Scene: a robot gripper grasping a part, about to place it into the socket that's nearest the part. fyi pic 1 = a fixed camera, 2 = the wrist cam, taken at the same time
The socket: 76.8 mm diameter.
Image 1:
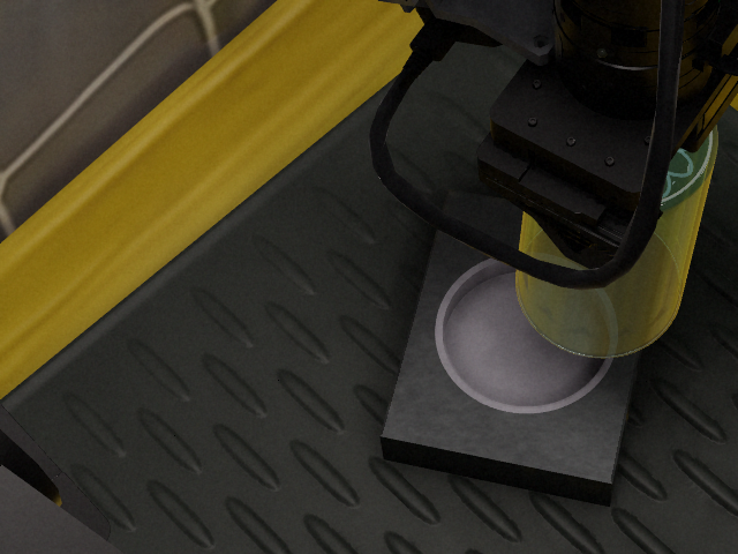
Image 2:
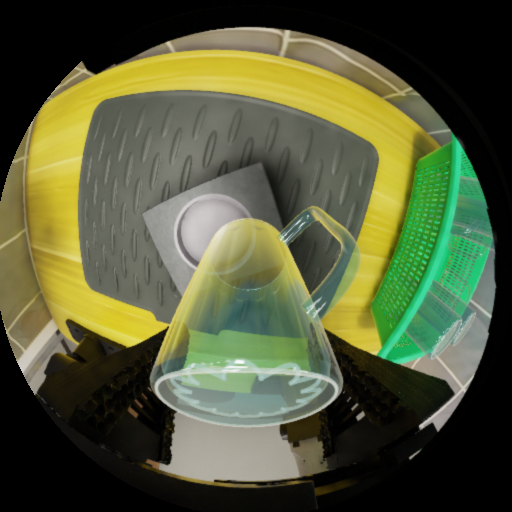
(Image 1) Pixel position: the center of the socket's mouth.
(526, 330)
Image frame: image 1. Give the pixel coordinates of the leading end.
(598, 282)
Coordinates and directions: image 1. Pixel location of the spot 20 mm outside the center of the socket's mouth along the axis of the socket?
(526, 309)
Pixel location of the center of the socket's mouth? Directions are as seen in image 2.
(213, 236)
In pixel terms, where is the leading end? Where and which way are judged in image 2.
(248, 257)
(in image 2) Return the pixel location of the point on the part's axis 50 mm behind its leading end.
(247, 287)
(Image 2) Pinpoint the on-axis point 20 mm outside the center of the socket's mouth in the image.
(209, 242)
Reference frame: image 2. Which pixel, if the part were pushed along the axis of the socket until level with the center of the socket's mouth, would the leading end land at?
(247, 253)
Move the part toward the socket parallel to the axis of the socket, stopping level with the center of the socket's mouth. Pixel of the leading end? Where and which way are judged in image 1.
(597, 293)
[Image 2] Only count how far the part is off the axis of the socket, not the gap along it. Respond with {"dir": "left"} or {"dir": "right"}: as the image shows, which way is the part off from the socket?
{"dir": "right"}
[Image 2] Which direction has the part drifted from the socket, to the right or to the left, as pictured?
It has drifted to the right.
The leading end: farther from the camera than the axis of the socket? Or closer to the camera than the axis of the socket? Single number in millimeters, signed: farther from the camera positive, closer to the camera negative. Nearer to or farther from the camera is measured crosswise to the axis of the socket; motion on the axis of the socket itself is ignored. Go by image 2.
8.0
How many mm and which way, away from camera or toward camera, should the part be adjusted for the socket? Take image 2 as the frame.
8.0 mm toward the camera.
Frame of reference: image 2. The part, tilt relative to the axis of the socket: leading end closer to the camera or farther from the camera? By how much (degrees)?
Closer, 4 degrees
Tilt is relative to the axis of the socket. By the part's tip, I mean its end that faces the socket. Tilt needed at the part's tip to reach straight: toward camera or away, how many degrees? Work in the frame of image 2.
Away, 4°
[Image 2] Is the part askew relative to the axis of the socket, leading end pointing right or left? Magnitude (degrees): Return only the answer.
0 degrees
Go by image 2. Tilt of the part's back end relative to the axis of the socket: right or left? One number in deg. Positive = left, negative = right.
0
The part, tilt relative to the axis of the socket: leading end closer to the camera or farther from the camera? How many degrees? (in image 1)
Farther, 3 degrees
